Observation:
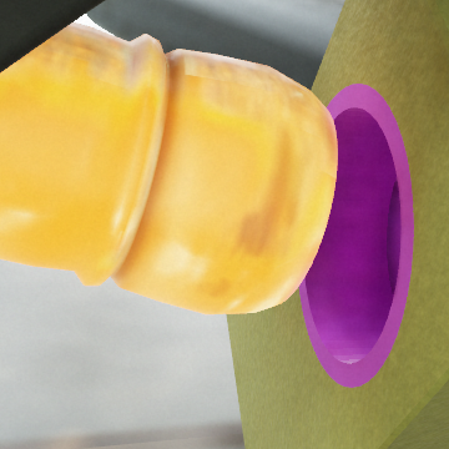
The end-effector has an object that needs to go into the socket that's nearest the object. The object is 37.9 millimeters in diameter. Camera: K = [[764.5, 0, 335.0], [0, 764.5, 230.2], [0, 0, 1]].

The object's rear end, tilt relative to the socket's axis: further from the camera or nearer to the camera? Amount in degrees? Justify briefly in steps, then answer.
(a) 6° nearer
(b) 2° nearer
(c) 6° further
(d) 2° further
If it were straight, the object would be seen about 71° from end-on
It's seen about 69° from end-on
Its rear end leans 71 - 69 = 2° nearer to the camera, so its leading end points further from the camera
Answer: b
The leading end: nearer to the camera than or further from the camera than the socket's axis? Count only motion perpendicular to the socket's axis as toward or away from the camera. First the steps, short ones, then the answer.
Leading end at (297, 205), socket at (344, 235)
Gap along the axis ≈ 8.6 mm
Pushed straight in, it lands at (348, 207)
Its miss has a component of 3.2 px nearer to the camera
Scale that way ≈ 2.37 px/mm
Offset = 3.2 / 2.37 = 1.4 mm
Answer: Nearer
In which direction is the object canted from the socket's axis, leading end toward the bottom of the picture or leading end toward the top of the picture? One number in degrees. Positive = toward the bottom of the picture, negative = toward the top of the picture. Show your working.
Leading end at (297, 205)
30 mm back along its center line: (102, 156)
If it were straight, that would be at (95, 197)
The difference has a component of 40.2 px toward the top of the picture
At about 7.13 px/mm, that's 40.2 / 7.13 = 5.6 mm
Its rear end leans asin(5.6 / 30) = 11° that way, so its leading end points toward the bottom of the picture
Answer: +11
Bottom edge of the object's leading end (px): (275, 307)
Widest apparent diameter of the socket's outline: 256 px
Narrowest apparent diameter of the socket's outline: 98 px
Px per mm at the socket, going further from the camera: 2.3
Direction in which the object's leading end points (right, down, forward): [0.89, 0.21, 0.41]
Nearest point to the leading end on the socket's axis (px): (293, 233)
